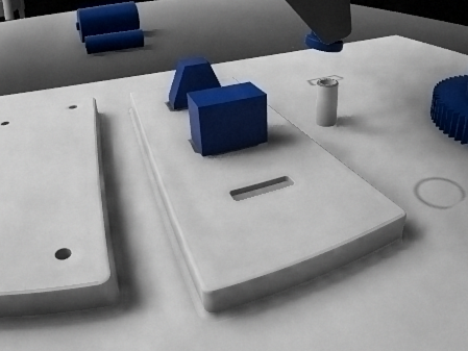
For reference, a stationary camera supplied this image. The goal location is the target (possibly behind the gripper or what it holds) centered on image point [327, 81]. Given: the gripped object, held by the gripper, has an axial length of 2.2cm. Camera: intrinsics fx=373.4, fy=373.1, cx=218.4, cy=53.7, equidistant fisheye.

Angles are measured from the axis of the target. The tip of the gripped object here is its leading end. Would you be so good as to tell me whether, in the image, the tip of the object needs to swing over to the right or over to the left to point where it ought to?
It needs to swing 10° over to the right.
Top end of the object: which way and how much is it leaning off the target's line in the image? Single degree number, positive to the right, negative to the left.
10°
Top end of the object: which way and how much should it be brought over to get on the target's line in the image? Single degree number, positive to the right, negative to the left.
-10°
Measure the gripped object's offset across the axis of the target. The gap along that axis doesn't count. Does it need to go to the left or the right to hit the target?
right
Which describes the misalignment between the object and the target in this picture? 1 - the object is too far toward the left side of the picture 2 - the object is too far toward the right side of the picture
1
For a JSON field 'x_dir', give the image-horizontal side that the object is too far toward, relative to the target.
left
